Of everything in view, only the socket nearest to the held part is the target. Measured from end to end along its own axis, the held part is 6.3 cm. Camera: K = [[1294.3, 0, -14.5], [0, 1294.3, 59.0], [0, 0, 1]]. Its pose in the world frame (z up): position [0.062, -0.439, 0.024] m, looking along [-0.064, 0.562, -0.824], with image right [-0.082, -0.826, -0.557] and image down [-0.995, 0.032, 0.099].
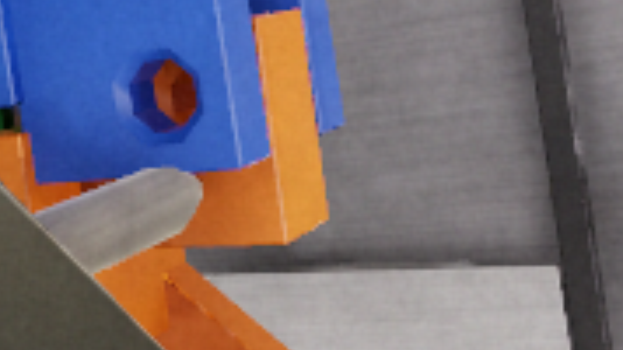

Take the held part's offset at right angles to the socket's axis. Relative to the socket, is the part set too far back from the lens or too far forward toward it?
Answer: Too far forward toward the lens, 4.0 mm.

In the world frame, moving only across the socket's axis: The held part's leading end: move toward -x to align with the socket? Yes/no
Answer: no

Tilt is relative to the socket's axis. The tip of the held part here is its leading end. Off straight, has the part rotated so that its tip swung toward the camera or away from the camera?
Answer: Toward the camera

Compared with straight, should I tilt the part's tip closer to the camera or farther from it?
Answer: Farther from the camera.

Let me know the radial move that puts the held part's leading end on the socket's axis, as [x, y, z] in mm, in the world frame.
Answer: [7.8, 6.6, 0.0]

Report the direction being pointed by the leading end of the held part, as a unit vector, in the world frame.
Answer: [0.04, -0.07, -1.00]
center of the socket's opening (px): (157, 97)
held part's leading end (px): (191, 188)
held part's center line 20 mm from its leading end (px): (72, 240)
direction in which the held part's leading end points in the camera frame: [0.61, -0.14, 0.78]
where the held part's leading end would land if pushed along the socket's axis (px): (223, 174)
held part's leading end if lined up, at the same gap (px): (122, 106)
